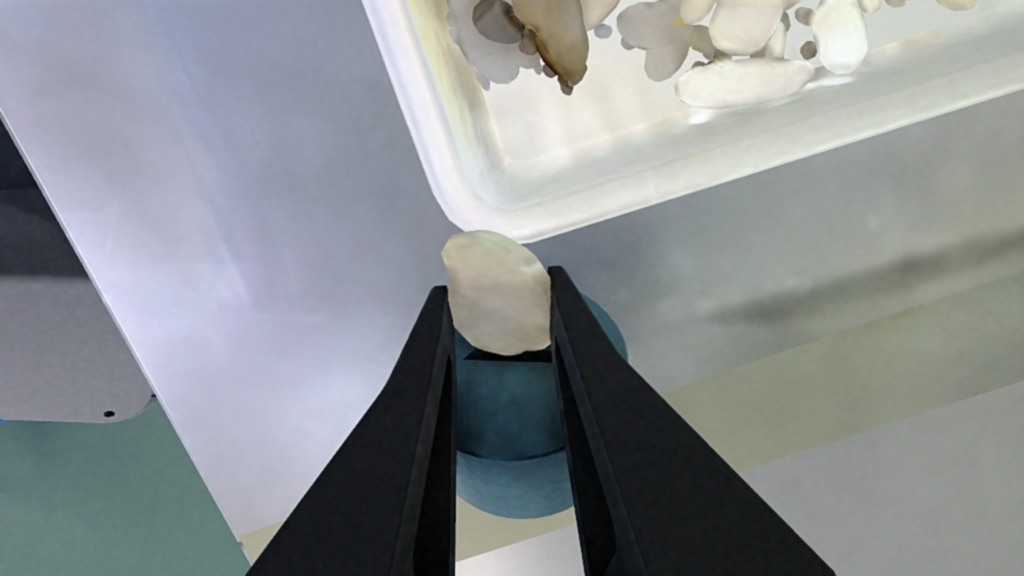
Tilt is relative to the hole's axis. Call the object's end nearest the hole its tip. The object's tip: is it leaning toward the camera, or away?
away
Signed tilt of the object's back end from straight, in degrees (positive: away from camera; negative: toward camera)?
-9°
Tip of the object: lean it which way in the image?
Left
